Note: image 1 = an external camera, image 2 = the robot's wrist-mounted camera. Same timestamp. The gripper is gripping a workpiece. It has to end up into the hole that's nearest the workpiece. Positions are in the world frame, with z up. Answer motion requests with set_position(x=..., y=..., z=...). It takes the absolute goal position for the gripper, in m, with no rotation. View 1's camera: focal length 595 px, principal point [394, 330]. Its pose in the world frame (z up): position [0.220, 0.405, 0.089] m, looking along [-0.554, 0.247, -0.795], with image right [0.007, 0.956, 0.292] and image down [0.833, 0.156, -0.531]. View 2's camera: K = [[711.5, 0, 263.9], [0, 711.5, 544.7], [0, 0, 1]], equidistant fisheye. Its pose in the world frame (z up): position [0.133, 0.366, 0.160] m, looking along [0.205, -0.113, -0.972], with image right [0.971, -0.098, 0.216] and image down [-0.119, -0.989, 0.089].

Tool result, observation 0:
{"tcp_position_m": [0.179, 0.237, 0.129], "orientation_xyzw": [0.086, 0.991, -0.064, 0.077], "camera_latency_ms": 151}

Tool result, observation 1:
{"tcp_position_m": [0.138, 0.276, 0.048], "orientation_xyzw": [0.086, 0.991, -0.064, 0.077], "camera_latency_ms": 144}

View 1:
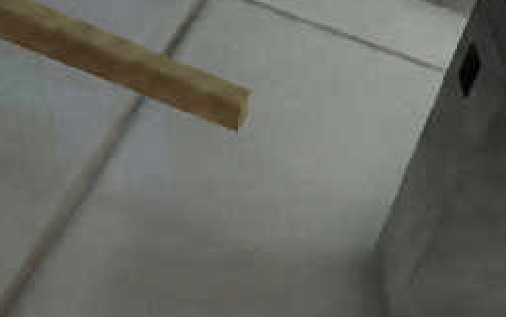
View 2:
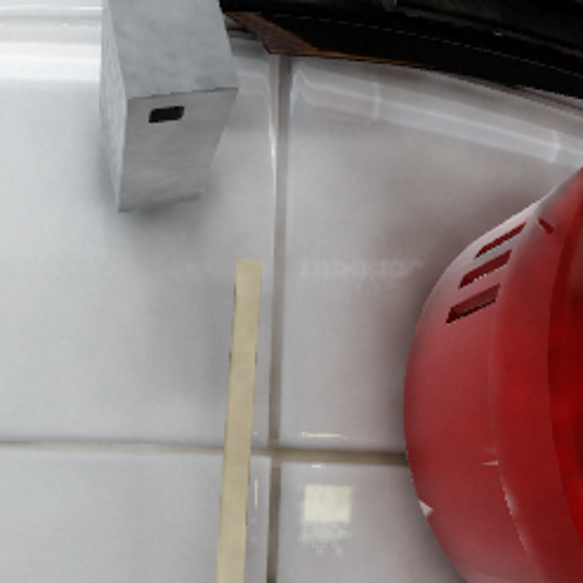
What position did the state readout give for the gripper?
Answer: [0.138, 0.276, 0.048]
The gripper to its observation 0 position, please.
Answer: set_position(x=0.179, y=0.237, z=0.129)
